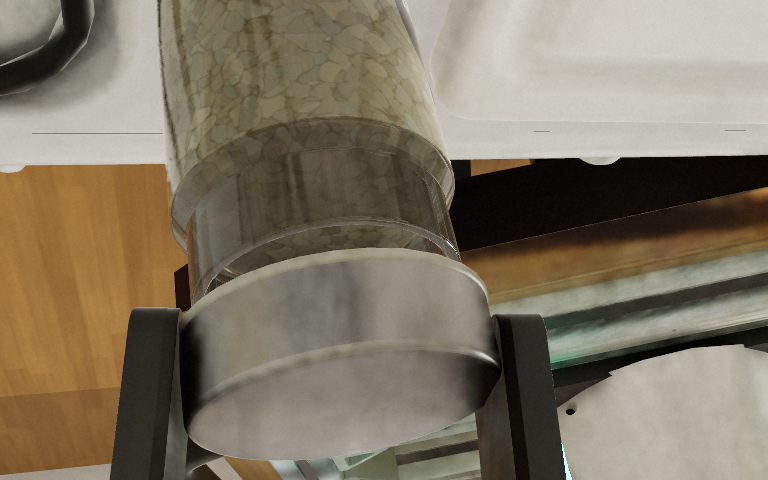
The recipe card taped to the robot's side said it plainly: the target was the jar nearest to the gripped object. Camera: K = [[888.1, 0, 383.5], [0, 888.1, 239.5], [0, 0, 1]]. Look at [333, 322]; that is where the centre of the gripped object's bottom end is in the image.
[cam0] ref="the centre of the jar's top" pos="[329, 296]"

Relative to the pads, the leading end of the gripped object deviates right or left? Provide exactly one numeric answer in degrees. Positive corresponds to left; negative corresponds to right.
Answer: +8
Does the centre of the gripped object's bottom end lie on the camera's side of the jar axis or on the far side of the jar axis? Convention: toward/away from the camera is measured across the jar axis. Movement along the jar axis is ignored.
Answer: far side
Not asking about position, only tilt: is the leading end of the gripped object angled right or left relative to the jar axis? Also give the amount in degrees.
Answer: 0°
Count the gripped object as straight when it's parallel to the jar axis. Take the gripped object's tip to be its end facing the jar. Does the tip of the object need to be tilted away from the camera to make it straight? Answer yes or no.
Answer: yes
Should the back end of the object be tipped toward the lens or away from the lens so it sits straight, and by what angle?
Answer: Toward the lens, 3°
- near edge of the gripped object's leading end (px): [321, 249]
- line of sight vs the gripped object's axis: 66°
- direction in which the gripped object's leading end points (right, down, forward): [-0.17, -0.86, 0.47]
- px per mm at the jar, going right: 7.1
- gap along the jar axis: 1.6 mm
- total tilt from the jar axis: 4°
